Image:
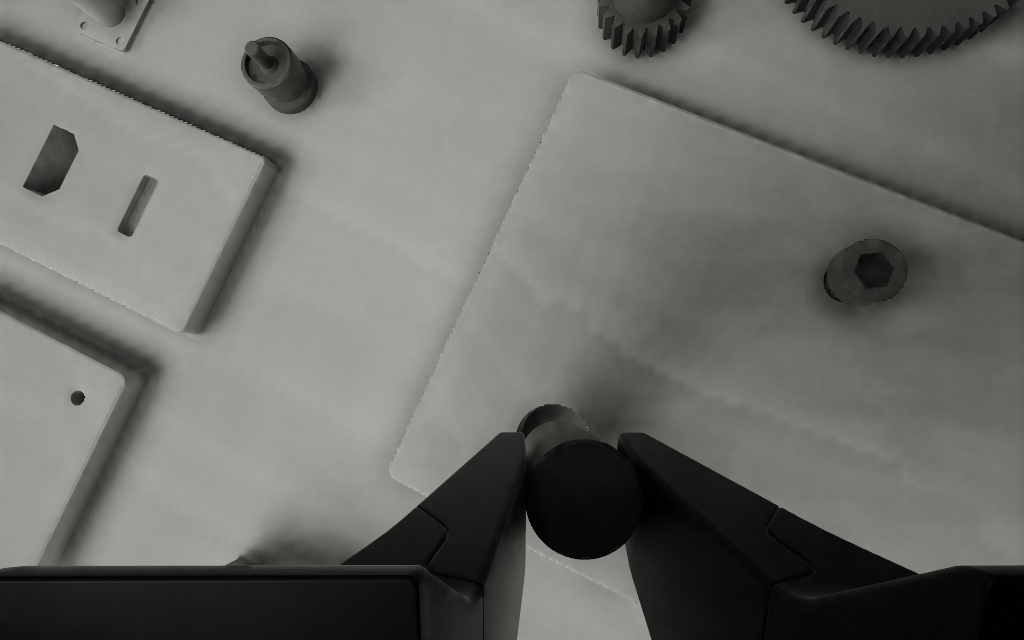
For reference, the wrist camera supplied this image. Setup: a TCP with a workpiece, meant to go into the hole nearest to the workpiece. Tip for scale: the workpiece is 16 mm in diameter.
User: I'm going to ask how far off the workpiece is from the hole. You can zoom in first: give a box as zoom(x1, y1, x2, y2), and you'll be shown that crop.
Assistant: zoom(440, 370, 620, 550)
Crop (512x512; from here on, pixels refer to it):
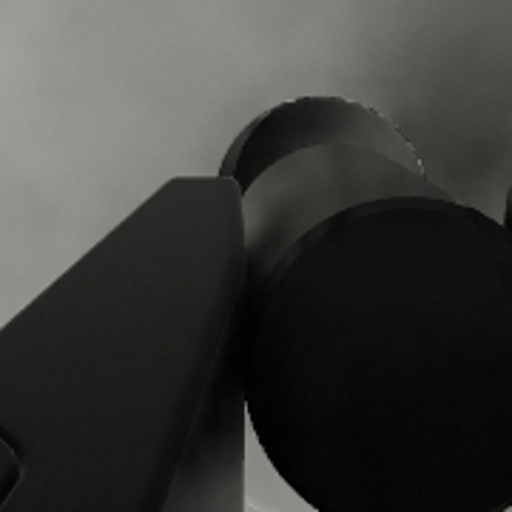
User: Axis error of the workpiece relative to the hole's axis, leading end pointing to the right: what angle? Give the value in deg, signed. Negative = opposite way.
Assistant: -7
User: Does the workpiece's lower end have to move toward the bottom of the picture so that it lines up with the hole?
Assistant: no
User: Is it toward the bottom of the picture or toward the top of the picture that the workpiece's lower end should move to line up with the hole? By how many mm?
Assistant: 2.7 mm up
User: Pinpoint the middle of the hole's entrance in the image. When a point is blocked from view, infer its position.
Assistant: (321, 204)
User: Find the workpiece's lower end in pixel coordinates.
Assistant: (335, 253)
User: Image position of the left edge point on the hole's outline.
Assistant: (214, 203)
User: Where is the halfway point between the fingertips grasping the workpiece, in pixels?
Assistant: (354, 266)
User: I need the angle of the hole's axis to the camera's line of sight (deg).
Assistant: 6
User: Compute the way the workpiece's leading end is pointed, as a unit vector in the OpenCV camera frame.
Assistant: [0.00, 0.10, 1.00]
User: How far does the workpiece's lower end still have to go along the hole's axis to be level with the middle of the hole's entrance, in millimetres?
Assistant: Unclear when looking along the axis: probably 7 to 24 mm. A look from the side would help.
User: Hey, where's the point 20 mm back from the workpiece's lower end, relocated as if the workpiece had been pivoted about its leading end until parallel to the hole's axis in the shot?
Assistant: (320, 288)
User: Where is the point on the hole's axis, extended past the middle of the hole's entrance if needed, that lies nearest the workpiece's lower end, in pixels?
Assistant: (313, 216)
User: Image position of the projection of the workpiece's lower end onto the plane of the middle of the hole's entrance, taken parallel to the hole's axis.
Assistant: (341, 239)
